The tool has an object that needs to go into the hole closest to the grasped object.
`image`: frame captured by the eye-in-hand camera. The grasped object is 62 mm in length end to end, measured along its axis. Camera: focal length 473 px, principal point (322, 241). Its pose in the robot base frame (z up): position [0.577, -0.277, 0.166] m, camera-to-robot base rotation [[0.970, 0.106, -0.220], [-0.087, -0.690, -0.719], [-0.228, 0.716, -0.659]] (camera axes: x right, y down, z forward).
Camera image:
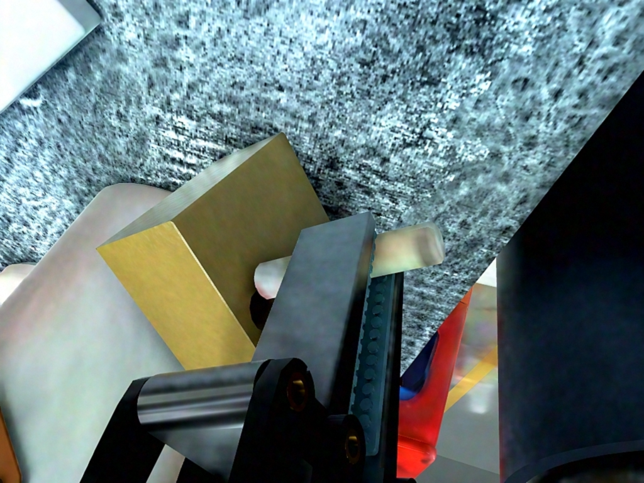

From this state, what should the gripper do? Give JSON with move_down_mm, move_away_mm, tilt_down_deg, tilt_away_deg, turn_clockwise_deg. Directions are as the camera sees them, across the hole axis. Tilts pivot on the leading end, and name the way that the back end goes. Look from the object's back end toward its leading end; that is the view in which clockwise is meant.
{"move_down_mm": 9.7, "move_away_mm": 0.2, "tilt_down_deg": 0, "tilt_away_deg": -5, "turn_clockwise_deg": 0}

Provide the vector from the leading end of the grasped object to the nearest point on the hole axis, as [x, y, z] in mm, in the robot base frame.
[3.2, -6.2, 6.7]

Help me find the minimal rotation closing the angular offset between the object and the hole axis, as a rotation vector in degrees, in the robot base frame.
[2, -3, 4]

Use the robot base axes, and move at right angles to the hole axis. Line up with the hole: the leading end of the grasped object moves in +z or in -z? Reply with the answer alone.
+z

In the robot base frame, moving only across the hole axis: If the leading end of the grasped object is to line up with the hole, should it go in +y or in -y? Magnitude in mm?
-y, 6.2 mm

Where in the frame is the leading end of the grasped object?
(263, 281)

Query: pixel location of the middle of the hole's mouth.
(264, 310)

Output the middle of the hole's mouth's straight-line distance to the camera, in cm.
16.5 cm

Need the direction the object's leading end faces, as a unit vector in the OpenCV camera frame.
[-0.87, 0.22, 0.45]

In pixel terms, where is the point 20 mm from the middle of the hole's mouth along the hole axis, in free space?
(311, 301)

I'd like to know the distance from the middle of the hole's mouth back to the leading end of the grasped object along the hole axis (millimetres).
2.0 mm

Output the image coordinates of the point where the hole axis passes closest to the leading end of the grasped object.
(268, 309)

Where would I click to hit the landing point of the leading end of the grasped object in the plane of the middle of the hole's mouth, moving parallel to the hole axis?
(258, 282)
